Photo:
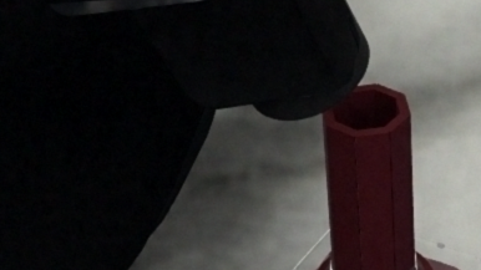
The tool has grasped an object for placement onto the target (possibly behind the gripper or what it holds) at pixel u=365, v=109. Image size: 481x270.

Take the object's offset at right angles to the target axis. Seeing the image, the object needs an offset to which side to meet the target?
The right
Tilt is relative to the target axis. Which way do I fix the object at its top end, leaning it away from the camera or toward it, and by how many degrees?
Away from the camera, 11°
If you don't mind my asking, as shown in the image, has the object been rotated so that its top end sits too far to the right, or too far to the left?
Its top end sits 18° too far to the left.
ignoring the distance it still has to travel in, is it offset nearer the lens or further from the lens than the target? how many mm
nearer the lens, 10.6 mm
